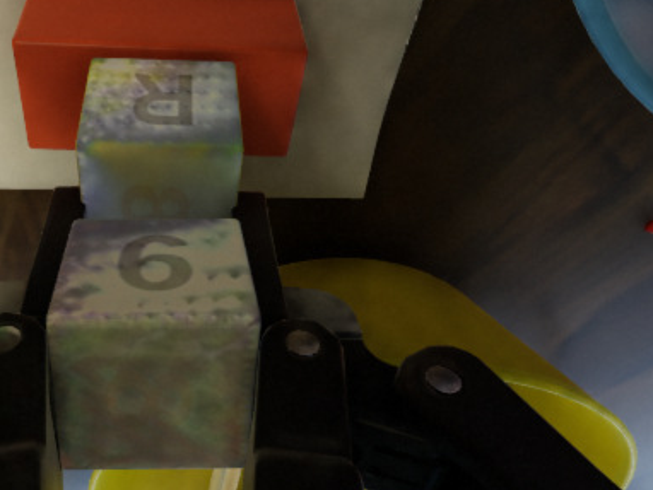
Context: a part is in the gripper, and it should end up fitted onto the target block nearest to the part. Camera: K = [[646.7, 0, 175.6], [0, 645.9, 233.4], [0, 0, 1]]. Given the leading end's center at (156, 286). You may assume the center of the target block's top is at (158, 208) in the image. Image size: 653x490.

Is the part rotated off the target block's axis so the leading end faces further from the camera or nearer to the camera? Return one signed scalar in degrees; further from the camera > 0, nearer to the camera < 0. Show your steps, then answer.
If it were straight, the part would be seen about 51° from end-on
It's seen about 33° from end-on
Its rear end leans 51 - 33 = 18° nearer to the camera, so its leading end points further from the camera
Answer: 18

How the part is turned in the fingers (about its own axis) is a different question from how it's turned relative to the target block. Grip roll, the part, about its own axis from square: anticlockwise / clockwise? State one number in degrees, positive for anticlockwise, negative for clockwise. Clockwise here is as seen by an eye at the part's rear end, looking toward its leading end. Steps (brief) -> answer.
Across its leading end, its midline runs from (77, 286) to (235, 287)
Square in the fingers, that would run from (77, 285) to (235, 287)
So it's rolled about 1° anticlockwise
Answer: 1

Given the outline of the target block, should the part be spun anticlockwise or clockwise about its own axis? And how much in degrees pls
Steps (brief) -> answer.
Across its leading end, its midline runs from (77, 286) to (235, 287)
Matched to the target block, that would run from (77, 285) to (235, 287)
So it's rolled about 1° anticlockwise
Answer: Clockwise, 1 degree

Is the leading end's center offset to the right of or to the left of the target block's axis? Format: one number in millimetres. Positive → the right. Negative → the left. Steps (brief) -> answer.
Leading end at (156, 286), target block at (158, 208)
Gap along the axis ≈ 11.5 mm
Pushed straight on, it lands at (157, 241)
Its miss has a component of 0.2 px to the left
Scale that way ≈ 5.15 px/mm
Offset = 0.2 / 5.15 = 0.0 mm
Answer: 0.0

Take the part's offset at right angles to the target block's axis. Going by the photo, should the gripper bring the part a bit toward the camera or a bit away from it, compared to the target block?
A bit toward the camera, 9.4 mm.

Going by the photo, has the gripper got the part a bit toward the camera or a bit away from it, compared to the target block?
A bit away from the camera, 9.4 mm.
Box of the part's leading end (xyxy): [72, 215, 240, 349]
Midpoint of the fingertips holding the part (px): (157, 226)
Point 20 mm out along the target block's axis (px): (156, 290)
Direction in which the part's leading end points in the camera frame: [-0.01, -0.48, 0.88]
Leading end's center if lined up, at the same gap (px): (157, 253)
